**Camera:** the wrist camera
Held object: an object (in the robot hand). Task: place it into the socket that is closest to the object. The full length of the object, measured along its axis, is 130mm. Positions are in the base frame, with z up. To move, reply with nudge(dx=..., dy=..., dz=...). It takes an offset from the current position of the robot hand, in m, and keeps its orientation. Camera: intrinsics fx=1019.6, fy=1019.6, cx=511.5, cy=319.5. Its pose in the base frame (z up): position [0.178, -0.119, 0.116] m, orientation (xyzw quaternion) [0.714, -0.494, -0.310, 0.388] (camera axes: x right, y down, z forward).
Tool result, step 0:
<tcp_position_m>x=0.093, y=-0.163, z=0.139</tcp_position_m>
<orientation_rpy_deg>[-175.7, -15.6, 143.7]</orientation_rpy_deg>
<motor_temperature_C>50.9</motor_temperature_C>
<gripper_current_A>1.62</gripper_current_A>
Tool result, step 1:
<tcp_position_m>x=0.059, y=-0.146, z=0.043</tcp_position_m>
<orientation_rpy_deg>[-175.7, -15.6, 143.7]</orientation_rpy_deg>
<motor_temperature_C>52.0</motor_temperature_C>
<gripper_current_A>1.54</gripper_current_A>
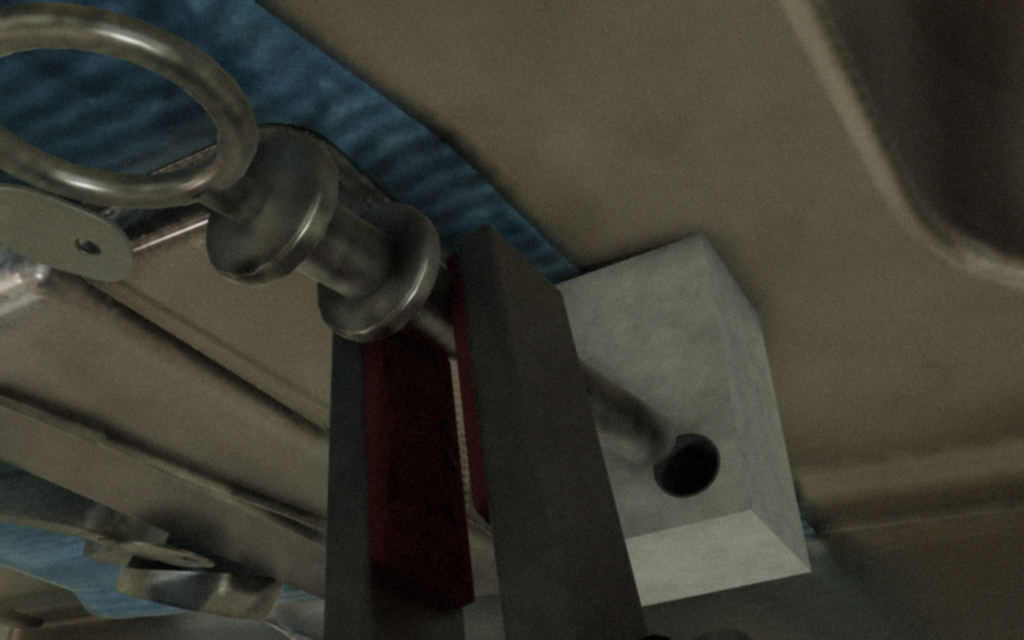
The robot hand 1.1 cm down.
nudge(dx=0.000, dy=0.000, dz=-0.011)
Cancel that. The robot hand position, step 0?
x=0.093, y=-0.163, z=0.139
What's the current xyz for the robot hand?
x=0.059, y=-0.146, z=0.043
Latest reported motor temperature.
52.0 C
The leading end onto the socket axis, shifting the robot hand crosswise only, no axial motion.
nudge(dx=0.003, dy=-0.003, dz=0.003)
